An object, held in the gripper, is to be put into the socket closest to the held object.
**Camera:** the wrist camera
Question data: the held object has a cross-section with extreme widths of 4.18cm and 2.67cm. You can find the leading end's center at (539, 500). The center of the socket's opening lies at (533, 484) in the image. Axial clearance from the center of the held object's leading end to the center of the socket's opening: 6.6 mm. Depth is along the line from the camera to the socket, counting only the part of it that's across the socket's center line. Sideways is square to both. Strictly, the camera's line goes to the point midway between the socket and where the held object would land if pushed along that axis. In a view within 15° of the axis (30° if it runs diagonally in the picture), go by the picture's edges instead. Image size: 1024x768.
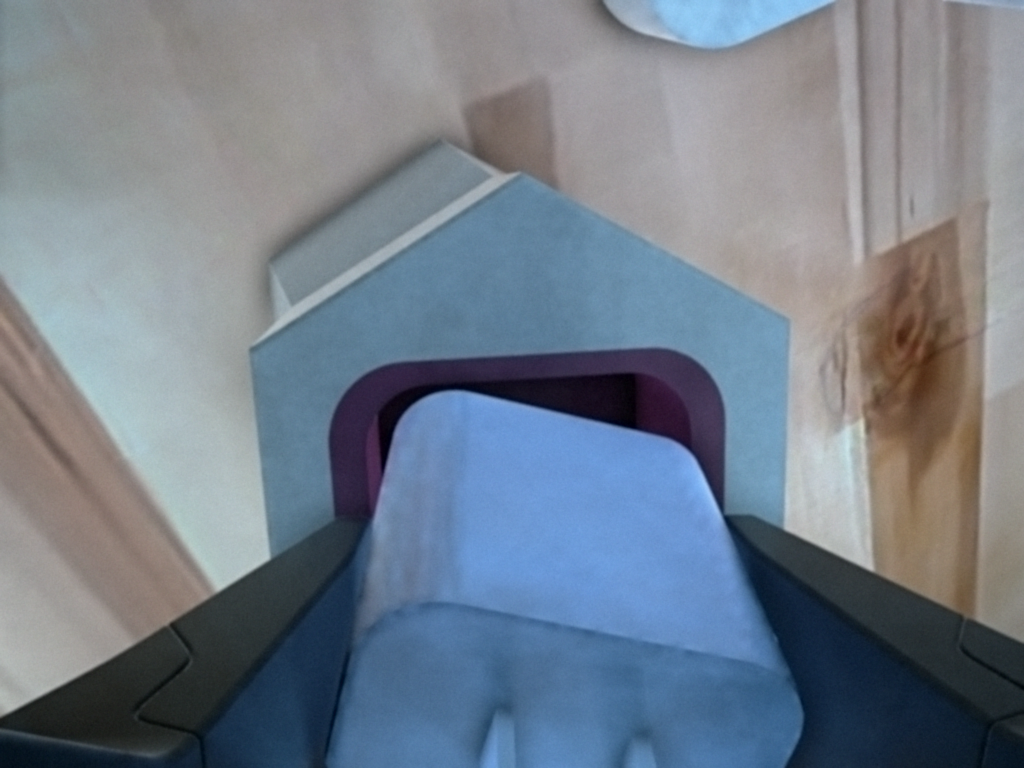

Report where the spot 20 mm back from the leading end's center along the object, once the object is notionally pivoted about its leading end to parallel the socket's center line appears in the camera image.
(563, 560)

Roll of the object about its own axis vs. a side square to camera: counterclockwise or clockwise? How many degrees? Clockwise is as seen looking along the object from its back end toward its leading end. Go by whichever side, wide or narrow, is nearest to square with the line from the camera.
clockwise, 21°

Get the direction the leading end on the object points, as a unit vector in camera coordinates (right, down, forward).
[-0.03, -0.40, 0.91]

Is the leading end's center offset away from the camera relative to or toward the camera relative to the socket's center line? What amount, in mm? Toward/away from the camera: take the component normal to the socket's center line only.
0.0 mm

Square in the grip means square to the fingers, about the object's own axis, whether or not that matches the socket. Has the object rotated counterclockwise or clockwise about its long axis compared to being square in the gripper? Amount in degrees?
clockwise, 14°

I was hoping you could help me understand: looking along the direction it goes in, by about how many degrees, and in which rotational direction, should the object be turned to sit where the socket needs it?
16° counterclockwise

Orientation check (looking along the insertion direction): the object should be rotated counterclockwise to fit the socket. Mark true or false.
True

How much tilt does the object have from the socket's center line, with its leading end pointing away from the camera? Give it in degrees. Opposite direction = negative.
-9

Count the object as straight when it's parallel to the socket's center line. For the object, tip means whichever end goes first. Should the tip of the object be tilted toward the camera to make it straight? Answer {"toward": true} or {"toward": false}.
{"toward": false}

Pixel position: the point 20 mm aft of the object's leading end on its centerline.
(548, 592)

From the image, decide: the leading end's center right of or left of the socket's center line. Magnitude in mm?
0.0 mm

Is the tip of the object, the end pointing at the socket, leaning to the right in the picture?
Yes

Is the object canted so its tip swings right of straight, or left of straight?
Right

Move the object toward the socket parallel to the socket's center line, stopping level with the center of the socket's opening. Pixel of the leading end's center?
(532, 484)
